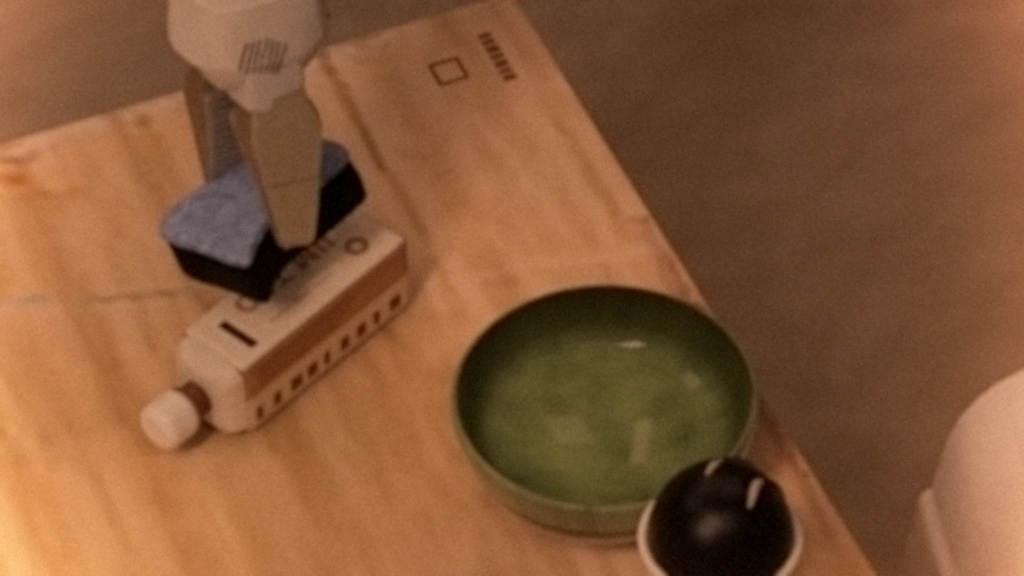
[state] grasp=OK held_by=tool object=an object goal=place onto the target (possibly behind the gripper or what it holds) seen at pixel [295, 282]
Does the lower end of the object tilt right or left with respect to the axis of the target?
Right
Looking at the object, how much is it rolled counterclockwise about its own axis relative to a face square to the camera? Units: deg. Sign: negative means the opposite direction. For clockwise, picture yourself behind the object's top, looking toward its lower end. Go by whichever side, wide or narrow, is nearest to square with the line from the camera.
+28
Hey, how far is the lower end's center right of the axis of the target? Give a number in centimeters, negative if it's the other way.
-0.95
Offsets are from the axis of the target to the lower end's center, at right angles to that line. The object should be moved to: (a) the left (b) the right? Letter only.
b
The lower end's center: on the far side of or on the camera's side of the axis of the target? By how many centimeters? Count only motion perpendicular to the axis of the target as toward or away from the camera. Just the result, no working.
Far side, 0.37 cm
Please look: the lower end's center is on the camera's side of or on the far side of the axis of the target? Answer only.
Far side
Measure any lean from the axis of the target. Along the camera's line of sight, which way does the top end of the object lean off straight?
Away from the camera
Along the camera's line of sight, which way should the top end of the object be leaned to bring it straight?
Toward the camera
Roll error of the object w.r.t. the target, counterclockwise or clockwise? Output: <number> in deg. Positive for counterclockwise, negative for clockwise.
+1
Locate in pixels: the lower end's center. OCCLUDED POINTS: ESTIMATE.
(275, 235)
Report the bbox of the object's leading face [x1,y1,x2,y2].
[185, 171, 367, 304]
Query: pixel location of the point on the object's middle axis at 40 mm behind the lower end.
(252, 191)
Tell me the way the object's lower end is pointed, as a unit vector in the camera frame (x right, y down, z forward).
[0.31, 0.67, 0.68]
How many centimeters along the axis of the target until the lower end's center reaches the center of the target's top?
4.04 cm
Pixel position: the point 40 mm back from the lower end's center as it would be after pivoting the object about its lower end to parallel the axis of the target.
(270, 189)
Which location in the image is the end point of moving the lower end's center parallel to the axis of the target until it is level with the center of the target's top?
(280, 279)
